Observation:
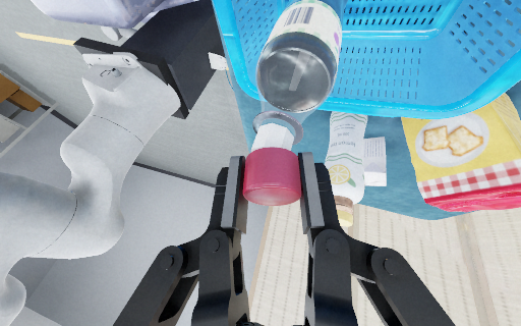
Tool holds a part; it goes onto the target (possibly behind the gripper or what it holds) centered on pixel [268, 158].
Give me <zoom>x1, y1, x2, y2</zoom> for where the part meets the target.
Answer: <zoom>240, 120, 350, 230</zoom>
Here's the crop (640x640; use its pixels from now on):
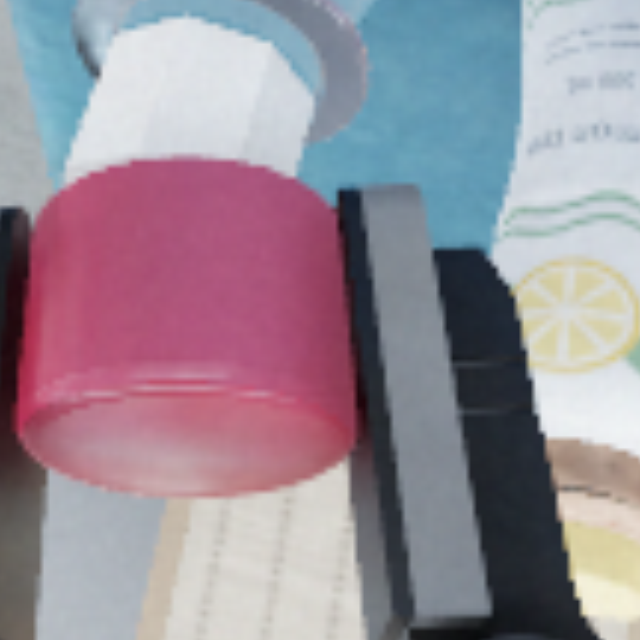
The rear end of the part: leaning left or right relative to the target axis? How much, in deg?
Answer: 14.1° right
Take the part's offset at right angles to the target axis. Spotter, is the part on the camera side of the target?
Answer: Yes
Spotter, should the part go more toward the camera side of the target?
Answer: No
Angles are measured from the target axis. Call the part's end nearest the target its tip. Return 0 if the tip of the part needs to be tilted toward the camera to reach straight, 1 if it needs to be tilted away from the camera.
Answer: 0
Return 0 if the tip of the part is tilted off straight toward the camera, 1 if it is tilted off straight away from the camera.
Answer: 1
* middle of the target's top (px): (164, 222)
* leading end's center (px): (186, 245)
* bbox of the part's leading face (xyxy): [33, 155, 342, 314]
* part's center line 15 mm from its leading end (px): (185, 390)
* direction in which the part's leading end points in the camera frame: [0.04, -0.86, 0.51]
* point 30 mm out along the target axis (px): (76, 497)
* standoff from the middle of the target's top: 5.1 mm
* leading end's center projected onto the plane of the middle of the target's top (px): (199, 201)
